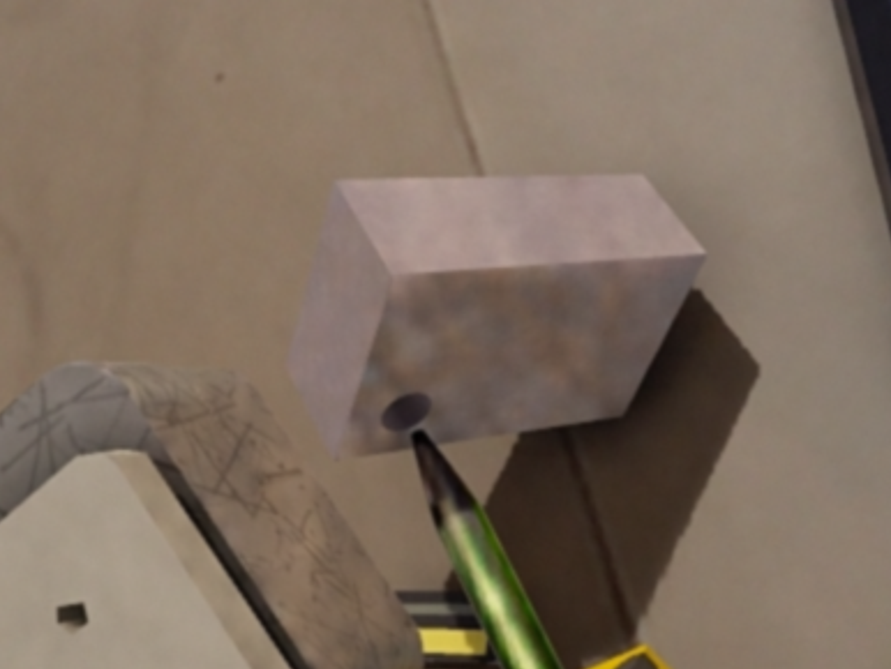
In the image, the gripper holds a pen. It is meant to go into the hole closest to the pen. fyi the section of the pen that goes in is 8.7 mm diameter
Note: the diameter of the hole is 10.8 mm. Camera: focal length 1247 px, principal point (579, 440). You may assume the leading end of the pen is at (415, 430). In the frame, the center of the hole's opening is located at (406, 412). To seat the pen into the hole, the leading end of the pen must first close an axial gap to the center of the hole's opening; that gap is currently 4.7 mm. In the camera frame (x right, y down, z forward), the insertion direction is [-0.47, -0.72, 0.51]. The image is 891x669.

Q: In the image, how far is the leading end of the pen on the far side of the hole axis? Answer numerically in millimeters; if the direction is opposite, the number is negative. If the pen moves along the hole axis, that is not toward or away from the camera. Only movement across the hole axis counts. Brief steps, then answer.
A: Leading end at (415, 430), hole at (406, 412)
Gap along the axis ≈ 4.7 mm
Pushed straight in, it lands at (406, 413)
Its miss has a component of 0.7 px further from the camera
Scale that way ≈ 2.94 px/mm
Offset = 0.7 / 2.94 = 0.2 mm
=> 0.2
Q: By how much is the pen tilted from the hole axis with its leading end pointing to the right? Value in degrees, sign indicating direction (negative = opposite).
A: 3
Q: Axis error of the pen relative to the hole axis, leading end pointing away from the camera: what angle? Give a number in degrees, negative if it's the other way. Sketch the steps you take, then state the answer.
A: Leading end at (415, 430)
30 mm back along its center line: (476, 553)
If it were straight, that would be at (481, 546)
The difference has a component of 4.1 px further from the camera
At about 2.57 px/mm, that's 4.1 / 2.57 = 1.6 mm
Its rear end leans asin(1.6 / 30) = 3° that way, so its leading end points nearer to the camera
=> -3
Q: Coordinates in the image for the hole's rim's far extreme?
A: (414, 426)
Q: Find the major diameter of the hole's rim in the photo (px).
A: 54
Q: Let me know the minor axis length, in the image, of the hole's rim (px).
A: 31
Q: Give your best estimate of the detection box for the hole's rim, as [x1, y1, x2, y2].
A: [380, 393, 431, 430]
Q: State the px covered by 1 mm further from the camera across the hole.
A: 2.9
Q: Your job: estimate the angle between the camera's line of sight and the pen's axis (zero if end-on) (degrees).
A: 58
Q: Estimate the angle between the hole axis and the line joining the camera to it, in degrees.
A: 54
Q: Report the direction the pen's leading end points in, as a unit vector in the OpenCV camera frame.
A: [-0.44, -0.77, 0.46]
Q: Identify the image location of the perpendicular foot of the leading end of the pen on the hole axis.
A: (416, 429)
